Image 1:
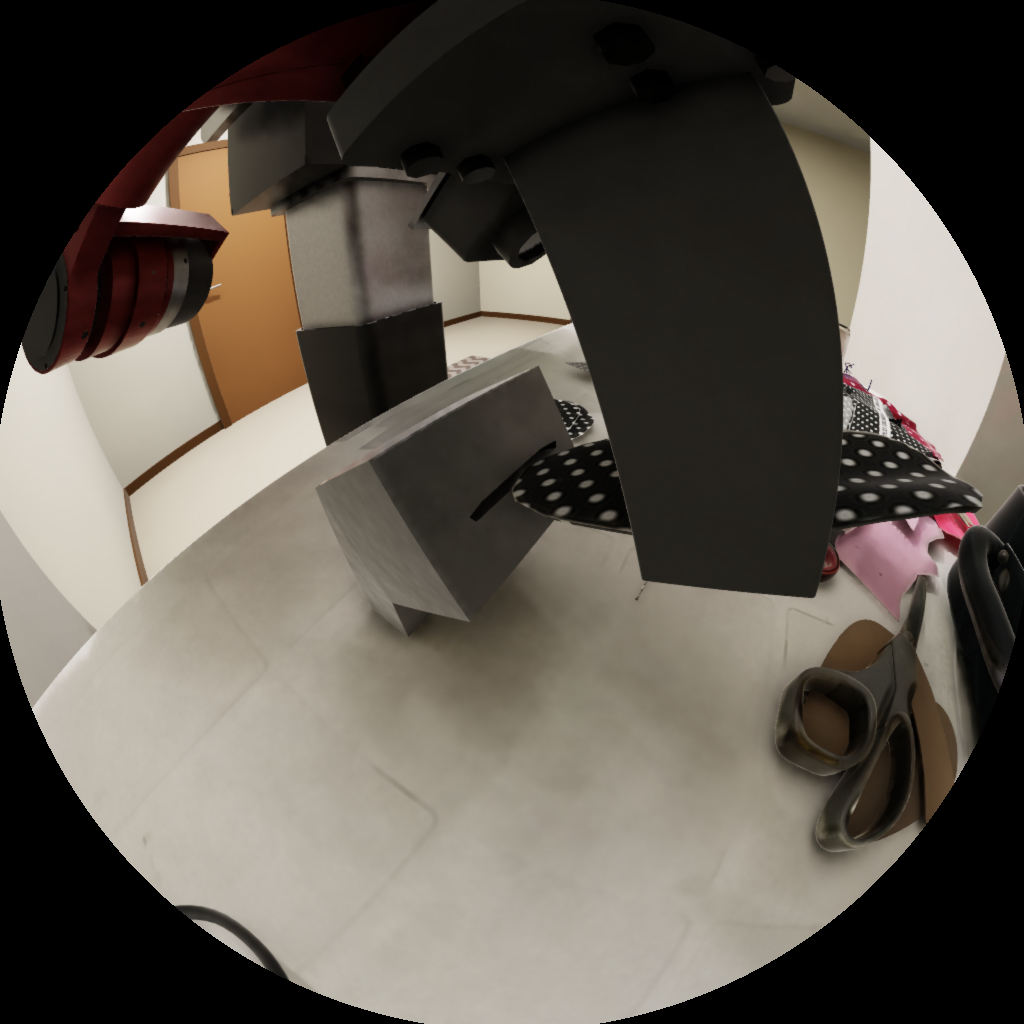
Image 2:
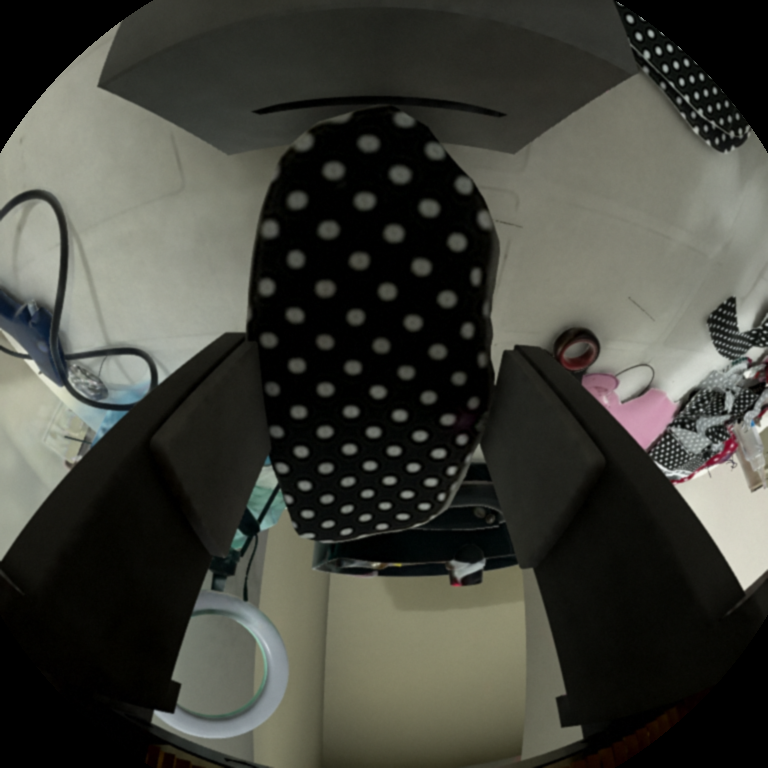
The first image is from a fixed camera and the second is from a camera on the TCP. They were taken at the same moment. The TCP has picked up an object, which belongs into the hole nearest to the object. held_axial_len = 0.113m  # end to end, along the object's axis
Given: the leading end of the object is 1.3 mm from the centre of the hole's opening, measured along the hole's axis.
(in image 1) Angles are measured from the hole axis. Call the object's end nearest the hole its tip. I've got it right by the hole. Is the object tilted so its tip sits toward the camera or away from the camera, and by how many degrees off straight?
Tip toward the camera, 2°
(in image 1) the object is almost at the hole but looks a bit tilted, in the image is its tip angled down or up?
its tip is angled up.
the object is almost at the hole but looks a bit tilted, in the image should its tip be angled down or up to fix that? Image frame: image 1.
its tip should be angled down.
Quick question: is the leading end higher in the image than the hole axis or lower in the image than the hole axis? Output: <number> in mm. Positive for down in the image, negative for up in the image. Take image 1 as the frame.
0.0
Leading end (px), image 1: (523,473)
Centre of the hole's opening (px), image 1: (520,474)
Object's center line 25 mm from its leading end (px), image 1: (602,470)
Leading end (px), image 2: (378,105)
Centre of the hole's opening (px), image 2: (379,100)
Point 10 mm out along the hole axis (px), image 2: (378,146)
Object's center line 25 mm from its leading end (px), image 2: (374,233)
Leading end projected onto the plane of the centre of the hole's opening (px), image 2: (378,100)
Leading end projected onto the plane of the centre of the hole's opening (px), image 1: (519,474)
